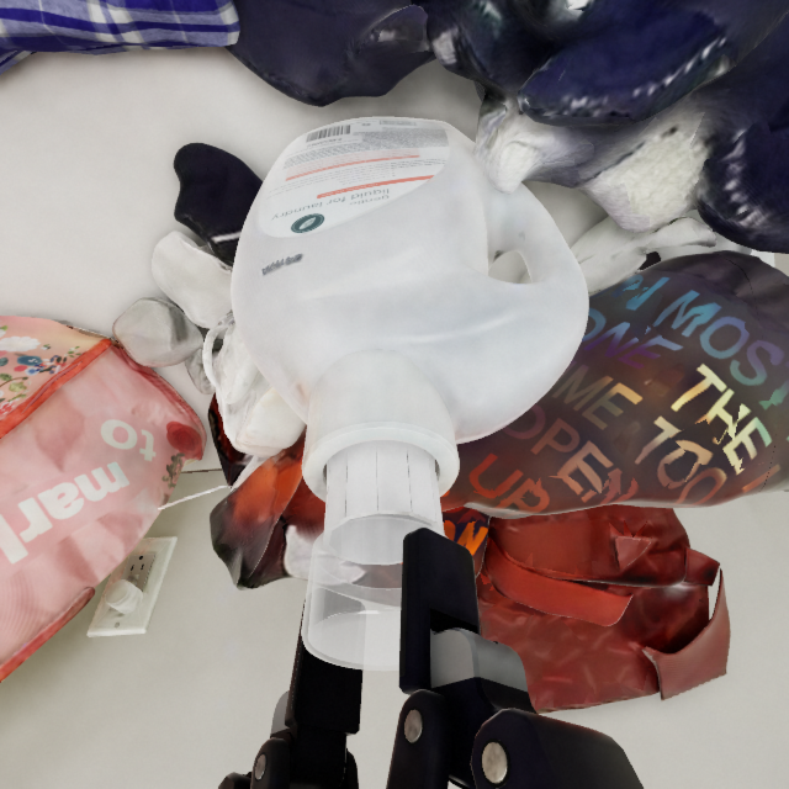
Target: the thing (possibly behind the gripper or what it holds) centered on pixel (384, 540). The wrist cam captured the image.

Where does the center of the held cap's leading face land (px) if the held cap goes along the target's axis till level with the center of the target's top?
[383, 541]

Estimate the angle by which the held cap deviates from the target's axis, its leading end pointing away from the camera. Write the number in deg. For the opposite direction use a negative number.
4.9

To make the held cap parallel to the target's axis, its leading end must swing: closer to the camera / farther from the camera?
Closer

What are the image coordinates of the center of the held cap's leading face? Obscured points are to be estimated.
[384, 556]

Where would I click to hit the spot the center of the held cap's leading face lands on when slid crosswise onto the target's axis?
[384, 555]

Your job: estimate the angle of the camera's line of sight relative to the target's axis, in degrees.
64.9 degrees
